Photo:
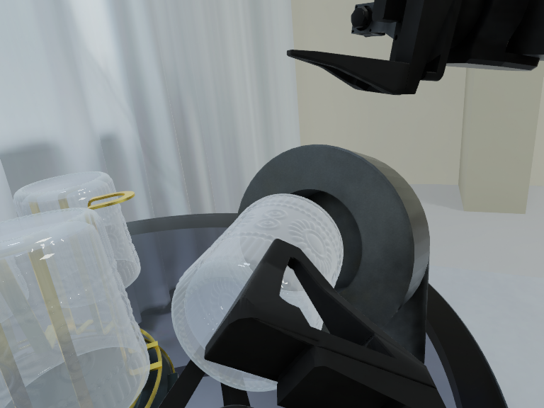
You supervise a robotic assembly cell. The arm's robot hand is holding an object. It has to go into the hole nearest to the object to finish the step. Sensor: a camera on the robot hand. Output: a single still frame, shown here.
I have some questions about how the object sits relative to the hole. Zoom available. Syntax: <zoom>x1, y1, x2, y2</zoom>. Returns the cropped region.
<zoom>190, 160, 400, 370</zoom>
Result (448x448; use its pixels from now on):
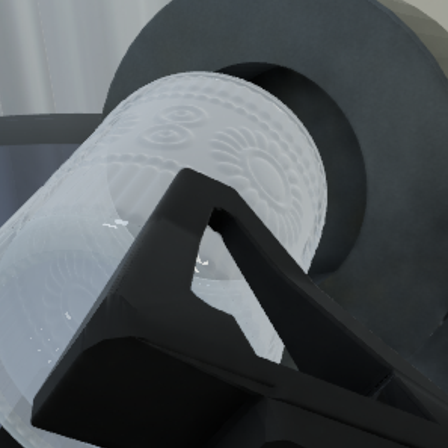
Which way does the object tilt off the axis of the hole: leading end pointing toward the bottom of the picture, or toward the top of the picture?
up
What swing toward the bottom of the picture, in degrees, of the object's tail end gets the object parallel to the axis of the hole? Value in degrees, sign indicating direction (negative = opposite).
-20
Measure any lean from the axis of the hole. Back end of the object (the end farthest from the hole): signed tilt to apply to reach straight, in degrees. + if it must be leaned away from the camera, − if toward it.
13°
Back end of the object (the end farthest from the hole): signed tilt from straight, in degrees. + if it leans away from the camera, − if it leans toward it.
-13°
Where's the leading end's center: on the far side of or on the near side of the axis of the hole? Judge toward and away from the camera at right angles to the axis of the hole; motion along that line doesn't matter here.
far side
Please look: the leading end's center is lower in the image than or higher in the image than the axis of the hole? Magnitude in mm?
higher, 2.2 mm
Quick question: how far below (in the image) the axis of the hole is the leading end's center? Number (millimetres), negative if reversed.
-2.2
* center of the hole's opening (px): [253, 179]
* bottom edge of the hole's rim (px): [282, 297]
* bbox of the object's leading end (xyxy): [101, 70, 327, 285]
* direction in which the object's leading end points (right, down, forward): [0.29, -0.30, 0.91]
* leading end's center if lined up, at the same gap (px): [224, 186]
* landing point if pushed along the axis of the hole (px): [238, 176]
